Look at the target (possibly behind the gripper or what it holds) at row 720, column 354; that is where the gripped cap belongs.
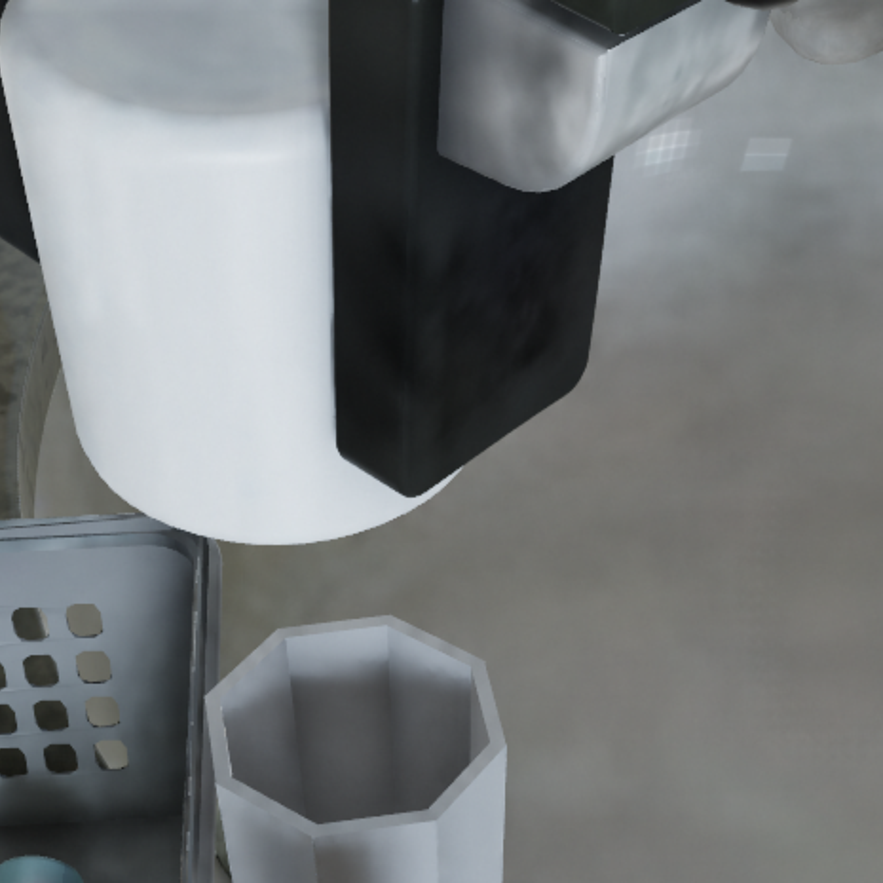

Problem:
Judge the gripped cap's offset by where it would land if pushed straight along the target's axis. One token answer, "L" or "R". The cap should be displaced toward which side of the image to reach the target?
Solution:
R
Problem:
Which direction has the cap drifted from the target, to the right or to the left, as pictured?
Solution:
It has drifted to the left.
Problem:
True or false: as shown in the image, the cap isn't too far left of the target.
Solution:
False
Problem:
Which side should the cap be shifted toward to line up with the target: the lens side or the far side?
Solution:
the lens side
